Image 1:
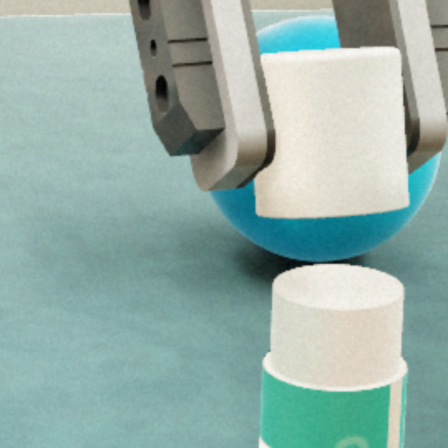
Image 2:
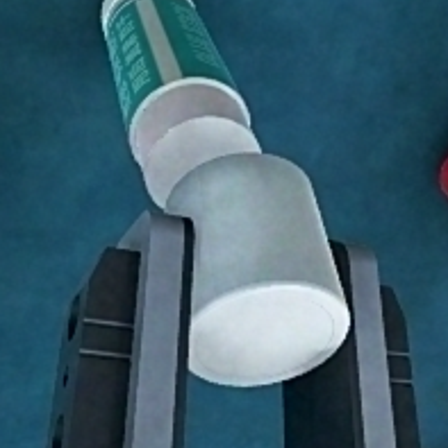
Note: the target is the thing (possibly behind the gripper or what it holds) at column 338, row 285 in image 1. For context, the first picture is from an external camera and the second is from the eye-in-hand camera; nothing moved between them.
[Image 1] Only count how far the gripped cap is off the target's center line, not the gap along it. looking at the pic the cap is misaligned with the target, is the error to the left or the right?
to the left
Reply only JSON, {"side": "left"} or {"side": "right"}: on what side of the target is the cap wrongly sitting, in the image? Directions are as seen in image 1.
{"side": "left"}
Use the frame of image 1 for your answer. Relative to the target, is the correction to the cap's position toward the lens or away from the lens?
Away from the lens
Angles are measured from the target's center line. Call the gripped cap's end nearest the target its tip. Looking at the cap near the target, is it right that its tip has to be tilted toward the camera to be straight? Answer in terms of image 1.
No
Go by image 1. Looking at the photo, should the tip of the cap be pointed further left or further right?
It should be pointed further left.
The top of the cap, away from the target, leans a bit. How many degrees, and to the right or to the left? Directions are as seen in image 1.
6° to the left
